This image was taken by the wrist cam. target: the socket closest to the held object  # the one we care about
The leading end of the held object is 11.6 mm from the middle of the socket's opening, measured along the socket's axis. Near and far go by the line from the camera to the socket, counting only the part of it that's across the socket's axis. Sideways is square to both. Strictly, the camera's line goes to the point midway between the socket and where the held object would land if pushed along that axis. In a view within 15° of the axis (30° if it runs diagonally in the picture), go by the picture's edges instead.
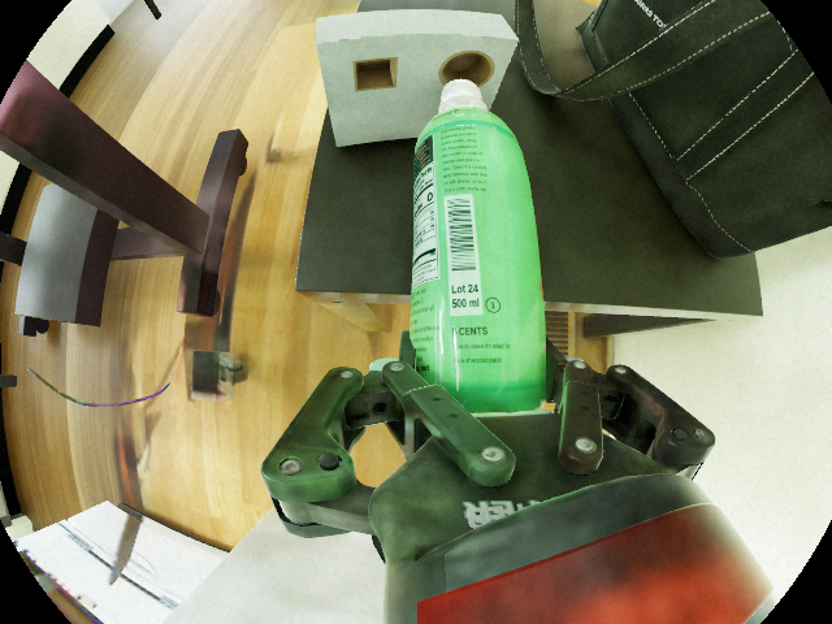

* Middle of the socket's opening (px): (466, 71)
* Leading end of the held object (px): (460, 91)
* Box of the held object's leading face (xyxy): [442, 78, 478, 103]
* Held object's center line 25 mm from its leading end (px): (463, 115)
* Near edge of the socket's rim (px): (460, 54)
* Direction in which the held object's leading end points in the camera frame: [0.01, -0.98, 0.17]
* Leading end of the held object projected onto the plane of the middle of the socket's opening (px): (456, 81)

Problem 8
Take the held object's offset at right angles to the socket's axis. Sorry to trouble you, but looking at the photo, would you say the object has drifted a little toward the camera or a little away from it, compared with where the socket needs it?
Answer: away

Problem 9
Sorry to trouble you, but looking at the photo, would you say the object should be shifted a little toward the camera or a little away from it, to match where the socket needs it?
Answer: toward

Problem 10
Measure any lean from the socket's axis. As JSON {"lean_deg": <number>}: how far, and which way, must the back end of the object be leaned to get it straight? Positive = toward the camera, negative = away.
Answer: {"lean_deg": -6}

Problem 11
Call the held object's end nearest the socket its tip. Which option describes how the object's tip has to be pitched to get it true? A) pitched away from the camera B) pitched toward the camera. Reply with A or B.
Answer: B

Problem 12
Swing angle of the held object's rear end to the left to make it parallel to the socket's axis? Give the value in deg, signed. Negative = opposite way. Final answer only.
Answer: -9
